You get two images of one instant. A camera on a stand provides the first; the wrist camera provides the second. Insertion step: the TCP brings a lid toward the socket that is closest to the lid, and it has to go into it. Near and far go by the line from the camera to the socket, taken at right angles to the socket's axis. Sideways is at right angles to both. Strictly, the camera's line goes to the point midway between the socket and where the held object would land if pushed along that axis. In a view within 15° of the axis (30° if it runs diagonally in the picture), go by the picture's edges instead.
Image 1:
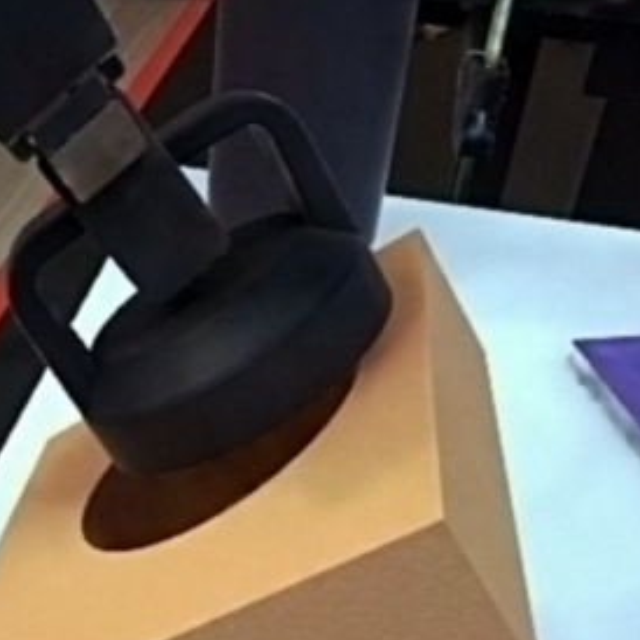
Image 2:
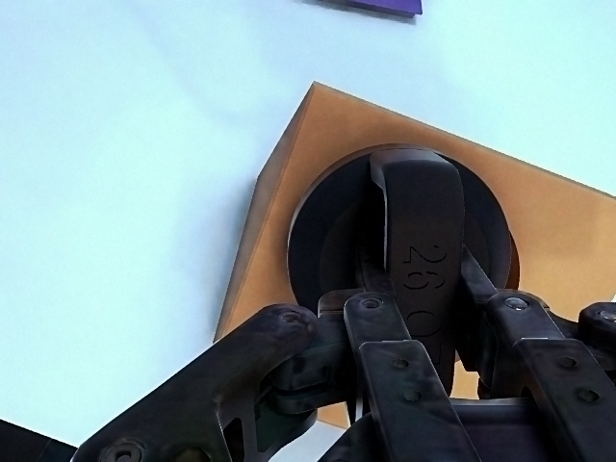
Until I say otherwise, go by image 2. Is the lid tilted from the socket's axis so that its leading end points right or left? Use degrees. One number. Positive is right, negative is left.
-2
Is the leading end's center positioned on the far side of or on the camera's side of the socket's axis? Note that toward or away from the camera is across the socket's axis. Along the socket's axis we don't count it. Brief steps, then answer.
Image 2: leading end at (392, 248), socket at (417, 281)
Image 1: leading end at (246, 372), socket at (214, 436)
Let g be the gap along the axis, d the offset away from image 2's camera, and s the offset to the right in image 2
s ≈ -3.6 mm
In image 2 it looks -14.2 mm out along the axis: 0.41 g + 0.91 d + 0.02 s = -14.2
In image 1 it looks 7.6 mm out along the axis: 0.94 g - 0.13 d - 0.33 s = 7.6
Solving: g = 4.4 mm, d = -17.5 mm
=> Camera's side
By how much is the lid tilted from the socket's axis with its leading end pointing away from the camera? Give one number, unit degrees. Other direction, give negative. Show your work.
If it were straight, the lid would be seen about 20° from end-on
It's seen about 18° from end-on
Its rear end leans 20 - 18 = 2° towards the camera, so its leading end points away from the camera
=> 2
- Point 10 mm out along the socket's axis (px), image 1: (189, 402)
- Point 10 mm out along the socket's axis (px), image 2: (422, 291)
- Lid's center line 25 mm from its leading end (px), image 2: (404, 270)
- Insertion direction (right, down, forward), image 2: [0.02, -0.29, 0.96]
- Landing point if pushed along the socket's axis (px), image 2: (390, 244)
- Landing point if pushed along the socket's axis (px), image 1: (256, 387)
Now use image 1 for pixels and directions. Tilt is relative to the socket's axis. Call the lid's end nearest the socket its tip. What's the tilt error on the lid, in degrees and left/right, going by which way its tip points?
2° left
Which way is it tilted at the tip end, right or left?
left
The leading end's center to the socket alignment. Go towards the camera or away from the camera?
Towards
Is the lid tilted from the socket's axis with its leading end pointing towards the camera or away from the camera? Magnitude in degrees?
1 degree away
